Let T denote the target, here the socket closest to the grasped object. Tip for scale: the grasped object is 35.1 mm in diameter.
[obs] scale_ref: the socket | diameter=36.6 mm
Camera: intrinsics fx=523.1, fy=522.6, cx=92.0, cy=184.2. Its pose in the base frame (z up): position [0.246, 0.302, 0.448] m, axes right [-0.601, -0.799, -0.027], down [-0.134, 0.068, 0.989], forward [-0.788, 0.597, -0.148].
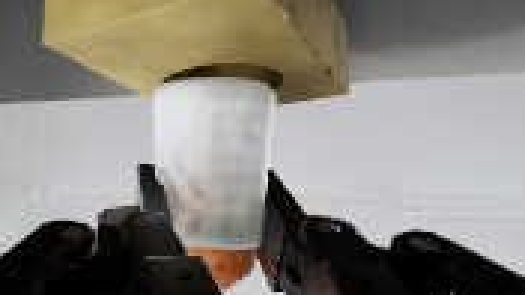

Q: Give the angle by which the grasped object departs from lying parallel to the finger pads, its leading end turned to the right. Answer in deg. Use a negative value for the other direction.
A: 0

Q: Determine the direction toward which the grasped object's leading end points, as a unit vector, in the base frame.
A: [0.11, -0.10, -0.99]

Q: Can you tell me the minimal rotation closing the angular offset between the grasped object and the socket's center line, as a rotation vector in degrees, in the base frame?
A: [6, 6, 0]

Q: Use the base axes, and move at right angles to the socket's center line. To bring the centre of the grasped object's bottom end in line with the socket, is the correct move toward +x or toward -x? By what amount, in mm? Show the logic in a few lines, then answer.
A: Move to the right ≈ 2.3 mm, along [-0.40, -0.92, 0.00]
Move away from the viewer ≈ 6.0 mm, along [-0.92, 0.40, 0.00]
x: 2.3 × -0.4 + 6.0 × -0.92 = -6.4 mm
Answer: -x, 6.4 mm

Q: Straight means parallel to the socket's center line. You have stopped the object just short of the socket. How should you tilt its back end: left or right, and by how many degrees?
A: Right, 3°

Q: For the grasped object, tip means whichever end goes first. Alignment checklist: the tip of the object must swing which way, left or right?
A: left

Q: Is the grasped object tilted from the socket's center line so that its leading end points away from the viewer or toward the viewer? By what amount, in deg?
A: toward, 8 deg

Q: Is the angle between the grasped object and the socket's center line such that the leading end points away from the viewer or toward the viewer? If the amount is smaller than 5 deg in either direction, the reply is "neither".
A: toward

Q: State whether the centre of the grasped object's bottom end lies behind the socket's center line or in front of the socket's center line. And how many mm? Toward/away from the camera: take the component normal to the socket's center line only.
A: Unclear from this view: somewhere between 8.0 mm in front and 4.0 mm behind. A closer look or another angle would help.

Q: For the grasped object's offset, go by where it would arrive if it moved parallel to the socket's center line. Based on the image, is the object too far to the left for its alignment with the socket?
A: Yes

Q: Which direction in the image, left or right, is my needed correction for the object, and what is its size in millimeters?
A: Right, 2.3 mm

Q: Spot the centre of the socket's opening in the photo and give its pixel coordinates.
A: (221,85)

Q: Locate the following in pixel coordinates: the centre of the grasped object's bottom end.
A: (213,87)

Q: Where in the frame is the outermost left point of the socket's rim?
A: (161,88)

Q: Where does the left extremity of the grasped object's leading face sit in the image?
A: (155,88)

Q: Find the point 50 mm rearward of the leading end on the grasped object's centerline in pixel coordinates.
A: (206,255)

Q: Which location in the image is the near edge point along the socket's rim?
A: (221,62)

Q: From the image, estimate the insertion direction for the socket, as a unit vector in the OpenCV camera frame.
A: [0.03, -0.99, 0.15]

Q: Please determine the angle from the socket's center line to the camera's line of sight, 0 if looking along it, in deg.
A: 71 deg

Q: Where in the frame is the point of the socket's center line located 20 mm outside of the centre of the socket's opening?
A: (221,148)

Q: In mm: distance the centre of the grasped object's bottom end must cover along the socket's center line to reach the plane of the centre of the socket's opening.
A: 2.8 mm

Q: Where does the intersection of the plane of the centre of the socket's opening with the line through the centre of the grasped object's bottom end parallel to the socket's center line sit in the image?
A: (213,78)

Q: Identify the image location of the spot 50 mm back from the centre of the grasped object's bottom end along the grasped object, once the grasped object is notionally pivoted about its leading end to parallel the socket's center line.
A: (214,257)
